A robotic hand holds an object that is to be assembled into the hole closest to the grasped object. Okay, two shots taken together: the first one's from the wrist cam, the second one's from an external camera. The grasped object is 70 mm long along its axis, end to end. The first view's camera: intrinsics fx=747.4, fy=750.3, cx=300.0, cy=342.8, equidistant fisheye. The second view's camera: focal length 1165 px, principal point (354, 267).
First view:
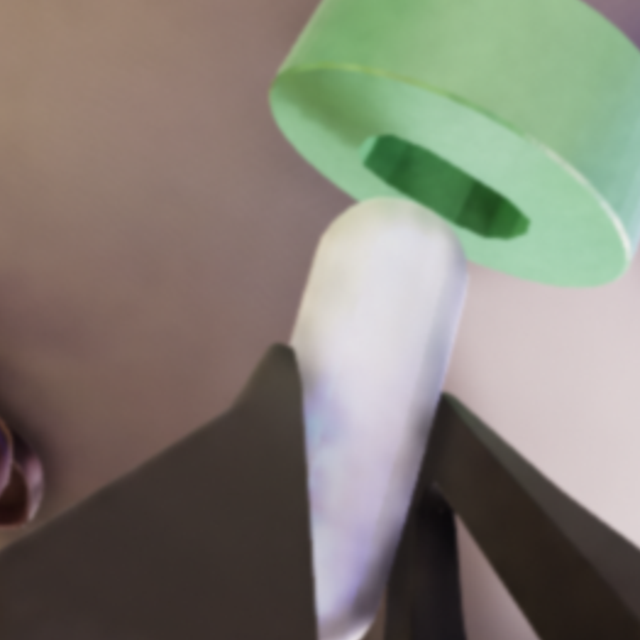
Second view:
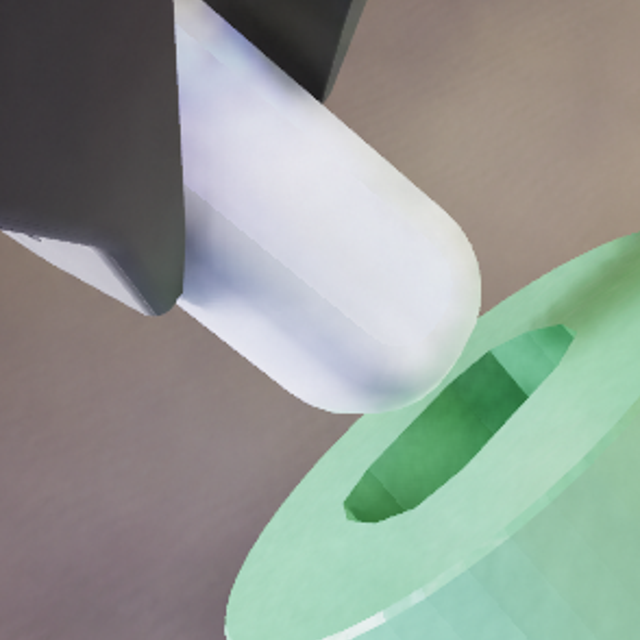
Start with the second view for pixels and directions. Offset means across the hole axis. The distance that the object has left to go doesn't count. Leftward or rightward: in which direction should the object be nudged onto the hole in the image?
Leftward
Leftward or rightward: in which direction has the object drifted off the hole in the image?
Rightward
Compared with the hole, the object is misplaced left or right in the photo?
Right
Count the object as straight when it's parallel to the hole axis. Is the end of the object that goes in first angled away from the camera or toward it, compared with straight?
away
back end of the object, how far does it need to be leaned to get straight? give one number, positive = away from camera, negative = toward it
+7°
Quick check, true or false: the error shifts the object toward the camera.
False
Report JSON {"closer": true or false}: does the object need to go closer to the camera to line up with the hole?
{"closer": true}
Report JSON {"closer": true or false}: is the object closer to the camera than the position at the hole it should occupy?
{"closer": false}
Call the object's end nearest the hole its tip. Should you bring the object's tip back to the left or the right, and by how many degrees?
The left, 10°
